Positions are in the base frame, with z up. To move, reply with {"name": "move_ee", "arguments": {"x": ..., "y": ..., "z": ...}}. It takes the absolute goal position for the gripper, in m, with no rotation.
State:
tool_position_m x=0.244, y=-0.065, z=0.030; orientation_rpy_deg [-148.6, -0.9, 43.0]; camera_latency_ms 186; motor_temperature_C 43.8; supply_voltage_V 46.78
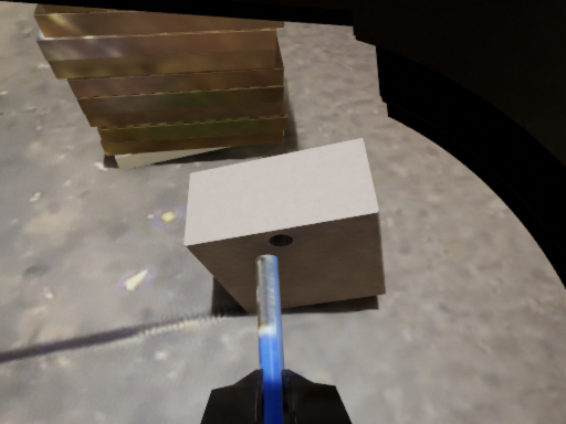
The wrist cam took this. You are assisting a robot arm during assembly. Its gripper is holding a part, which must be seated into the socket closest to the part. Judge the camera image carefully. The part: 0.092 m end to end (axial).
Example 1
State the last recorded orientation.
[-148.6, -0.9, 43.0]
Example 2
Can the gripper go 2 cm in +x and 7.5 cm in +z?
{"name": "move_ee", "arguments": {"x": 0.264, "y": -0.065, "z": 0.105}}
